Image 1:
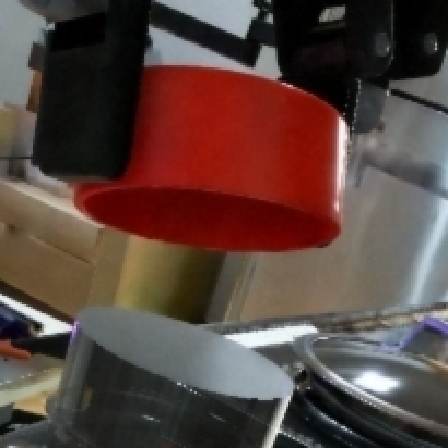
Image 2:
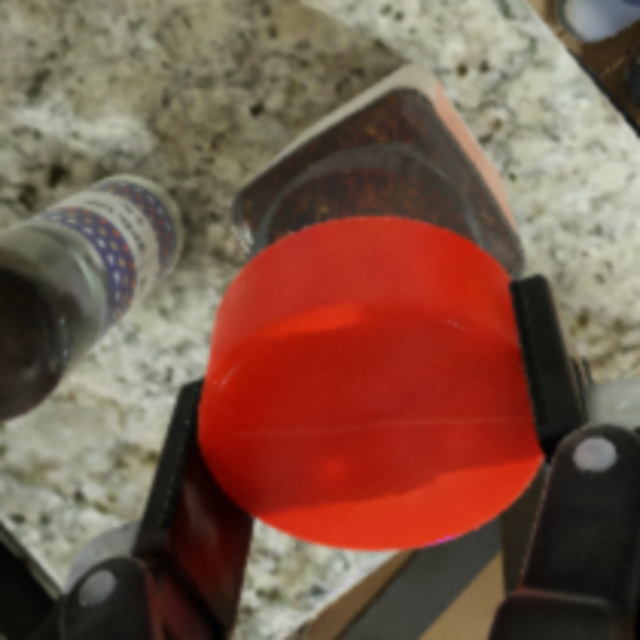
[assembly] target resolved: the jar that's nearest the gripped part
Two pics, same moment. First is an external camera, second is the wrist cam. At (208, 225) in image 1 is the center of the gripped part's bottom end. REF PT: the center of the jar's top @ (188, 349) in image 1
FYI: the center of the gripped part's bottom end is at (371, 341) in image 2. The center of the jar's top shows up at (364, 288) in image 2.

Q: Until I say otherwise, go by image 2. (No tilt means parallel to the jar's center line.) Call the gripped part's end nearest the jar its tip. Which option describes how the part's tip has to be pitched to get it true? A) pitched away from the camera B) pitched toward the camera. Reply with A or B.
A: A
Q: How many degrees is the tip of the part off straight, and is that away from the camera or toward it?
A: 20.9°, toward the camera
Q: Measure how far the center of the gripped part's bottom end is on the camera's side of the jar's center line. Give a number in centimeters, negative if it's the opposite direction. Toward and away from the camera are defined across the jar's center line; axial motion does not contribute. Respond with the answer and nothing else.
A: -0.02
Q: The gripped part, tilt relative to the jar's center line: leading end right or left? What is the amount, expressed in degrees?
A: Left, 9.3°
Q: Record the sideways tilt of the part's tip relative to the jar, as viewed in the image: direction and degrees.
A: Left, 9.3°
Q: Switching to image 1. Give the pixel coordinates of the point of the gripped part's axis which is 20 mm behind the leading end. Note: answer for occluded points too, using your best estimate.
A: (217, 127)
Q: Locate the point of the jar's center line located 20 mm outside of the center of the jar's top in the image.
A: (215, 262)
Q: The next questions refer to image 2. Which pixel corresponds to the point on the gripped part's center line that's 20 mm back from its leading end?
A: (372, 431)
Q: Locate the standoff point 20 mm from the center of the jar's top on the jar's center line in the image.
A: (355, 322)
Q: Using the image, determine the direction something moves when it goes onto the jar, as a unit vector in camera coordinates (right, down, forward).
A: [0.06, -0.12, 0.99]
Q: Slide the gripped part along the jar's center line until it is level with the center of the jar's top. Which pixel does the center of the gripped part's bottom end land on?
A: (382, 293)
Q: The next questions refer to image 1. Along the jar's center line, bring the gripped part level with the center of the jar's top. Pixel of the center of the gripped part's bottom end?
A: (171, 344)
